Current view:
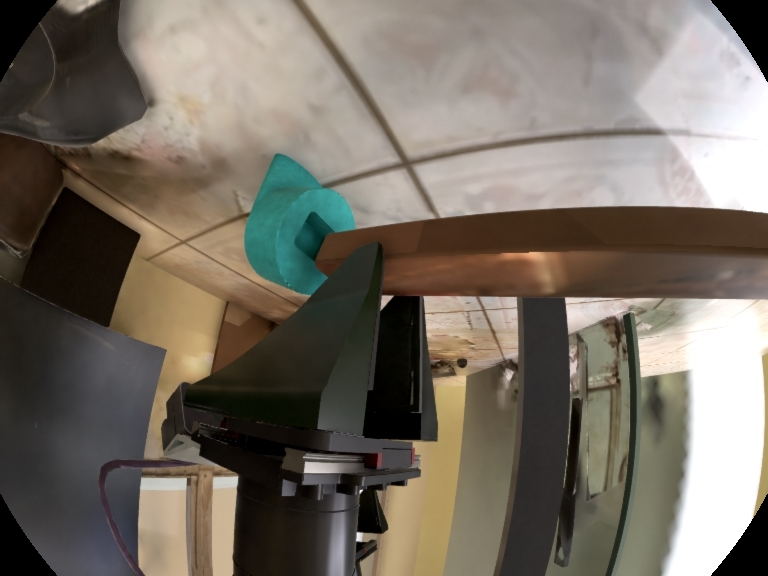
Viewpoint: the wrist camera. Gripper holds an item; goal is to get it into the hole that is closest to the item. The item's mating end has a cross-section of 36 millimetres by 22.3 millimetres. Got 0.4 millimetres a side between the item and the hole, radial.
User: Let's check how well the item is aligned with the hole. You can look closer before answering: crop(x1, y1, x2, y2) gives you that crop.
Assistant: crop(260, 160, 590, 490)
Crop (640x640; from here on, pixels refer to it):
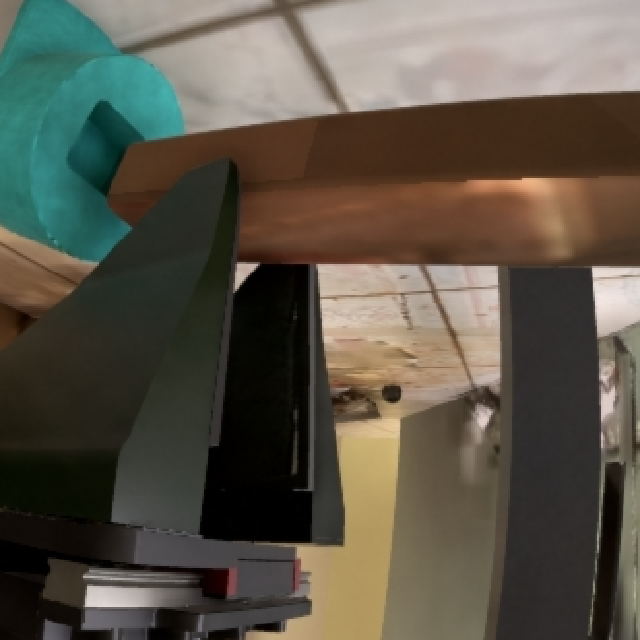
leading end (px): (155, 204)
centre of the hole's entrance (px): (118, 160)
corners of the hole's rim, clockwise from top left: (101, 95), (165, 159), (134, 219), (62, 162)
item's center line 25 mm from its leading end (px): (224, 200)
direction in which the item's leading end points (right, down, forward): [-0.83, -0.01, 0.56]
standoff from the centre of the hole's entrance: 14.9 mm
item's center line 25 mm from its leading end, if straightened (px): (222, 222)
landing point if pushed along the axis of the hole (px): (120, 195)
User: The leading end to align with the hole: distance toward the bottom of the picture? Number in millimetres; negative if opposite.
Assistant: -10.3
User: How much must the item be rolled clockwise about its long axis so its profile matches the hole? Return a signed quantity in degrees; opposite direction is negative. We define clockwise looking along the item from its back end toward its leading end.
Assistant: -4
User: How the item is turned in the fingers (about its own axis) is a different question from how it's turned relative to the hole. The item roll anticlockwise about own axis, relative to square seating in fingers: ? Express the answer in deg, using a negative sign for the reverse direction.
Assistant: -1
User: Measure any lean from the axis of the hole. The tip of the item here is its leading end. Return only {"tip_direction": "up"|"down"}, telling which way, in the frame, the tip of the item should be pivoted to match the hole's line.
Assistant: {"tip_direction": "up"}
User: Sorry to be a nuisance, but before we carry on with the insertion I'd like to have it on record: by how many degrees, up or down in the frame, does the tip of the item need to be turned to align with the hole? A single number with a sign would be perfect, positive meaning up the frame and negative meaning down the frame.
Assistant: +13°
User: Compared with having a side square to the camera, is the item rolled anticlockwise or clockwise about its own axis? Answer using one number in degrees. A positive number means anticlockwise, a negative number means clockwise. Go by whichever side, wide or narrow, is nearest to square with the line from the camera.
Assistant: -34
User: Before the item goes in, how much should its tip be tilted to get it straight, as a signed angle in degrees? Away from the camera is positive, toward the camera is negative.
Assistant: -2°
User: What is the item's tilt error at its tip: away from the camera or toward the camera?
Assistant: The tip is off by 2° away from the camera.
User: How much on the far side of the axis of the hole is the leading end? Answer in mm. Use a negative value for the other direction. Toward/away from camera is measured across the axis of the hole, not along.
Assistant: 4.7
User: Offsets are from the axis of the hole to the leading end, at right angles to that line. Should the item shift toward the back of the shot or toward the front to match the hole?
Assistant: Toward the front
